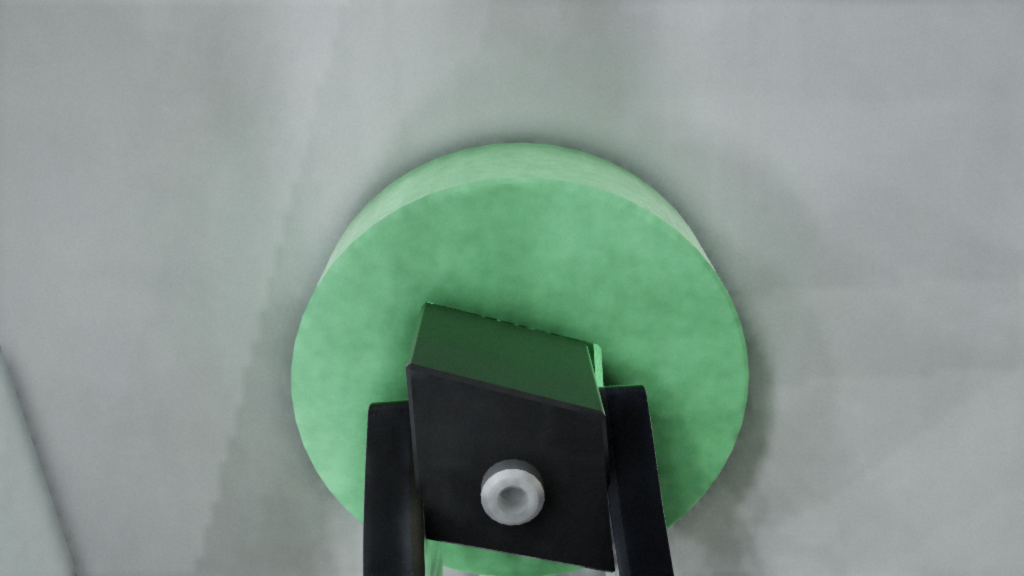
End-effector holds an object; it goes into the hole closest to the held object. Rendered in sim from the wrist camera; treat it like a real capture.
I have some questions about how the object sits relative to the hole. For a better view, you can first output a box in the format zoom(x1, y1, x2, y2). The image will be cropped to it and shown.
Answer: zoom(340, 186, 730, 576)
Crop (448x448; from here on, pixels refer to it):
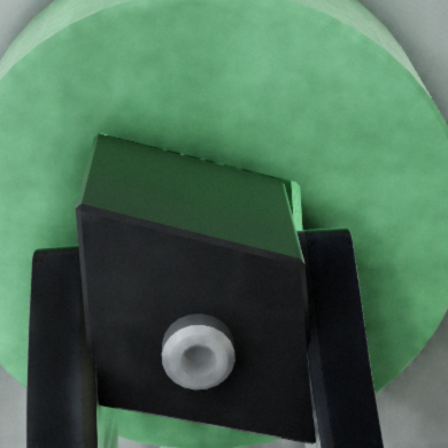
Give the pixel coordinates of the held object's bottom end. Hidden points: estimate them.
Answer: (198, 238)
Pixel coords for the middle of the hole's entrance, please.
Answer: (207, 245)
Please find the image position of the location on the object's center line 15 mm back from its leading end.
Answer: (200, 290)
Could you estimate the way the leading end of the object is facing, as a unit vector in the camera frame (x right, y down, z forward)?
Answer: [-0.01, -0.30, 0.95]
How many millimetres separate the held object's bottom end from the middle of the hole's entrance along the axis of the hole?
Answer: 2.6 mm
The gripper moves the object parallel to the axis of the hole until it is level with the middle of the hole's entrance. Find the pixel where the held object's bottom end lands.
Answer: (198, 228)
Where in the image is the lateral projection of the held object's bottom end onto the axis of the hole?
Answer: (207, 255)
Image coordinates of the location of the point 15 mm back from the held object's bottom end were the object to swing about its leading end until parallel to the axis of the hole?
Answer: (200, 301)
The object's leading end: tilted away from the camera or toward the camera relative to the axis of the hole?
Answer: Away
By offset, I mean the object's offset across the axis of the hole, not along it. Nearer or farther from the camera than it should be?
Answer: nearer
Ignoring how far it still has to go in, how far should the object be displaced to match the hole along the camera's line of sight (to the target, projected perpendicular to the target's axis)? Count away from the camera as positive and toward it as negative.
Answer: +2.6 mm
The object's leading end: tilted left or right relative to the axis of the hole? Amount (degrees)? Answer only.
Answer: 0 degrees
